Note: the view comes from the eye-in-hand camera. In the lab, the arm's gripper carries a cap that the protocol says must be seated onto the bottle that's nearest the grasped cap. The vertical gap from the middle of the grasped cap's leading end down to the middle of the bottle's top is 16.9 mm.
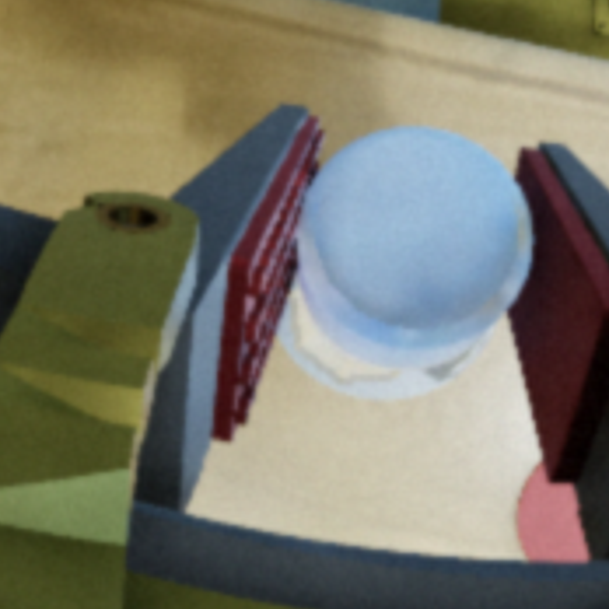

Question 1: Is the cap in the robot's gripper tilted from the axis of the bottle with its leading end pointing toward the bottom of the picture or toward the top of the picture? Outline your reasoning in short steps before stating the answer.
Leading end at (403,271)
20 mm back along its center line: (416,234)
If it were straight, that would be at (397,283)
The difference has a component of 48.1 px toward the top of the picture
At about 7.52 px/mm, that's 48.1 / 7.52 = 6.4 mm
Its rear end leans asin(6.4 / 20) = 19° that way, so its leading end points toward the bottom of the picture
So: Down
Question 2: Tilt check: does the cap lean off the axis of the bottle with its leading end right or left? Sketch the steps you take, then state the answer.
Leading end at (403,271)
20 mm back along its center line: (416,234)
If it were straight, that would be at (397,283)
The difference has a component of 18.9 px right
At about 7.71 px/mm, that's 18.9 / 7.71 = 2.5 mm
Its rear end leans asin(2.5 / 20) = 7° that way, so its leading end points left
So: Left
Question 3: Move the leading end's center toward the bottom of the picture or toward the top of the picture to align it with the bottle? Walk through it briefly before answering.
Leading end at (403,271), bottle at (359,316)
Gap along the axis ≈ 16.9 mm
Pushed straight on, it lands at (407,263)
Its miss has a component of 52.8 px toward the top of the picture
Scale that way ≈ 5.49 px/mm
Offset = 52.8 / 5.49 = 9.6 mm
So: Down
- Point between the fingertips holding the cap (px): (413,199)
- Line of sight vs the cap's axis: 15 degrees
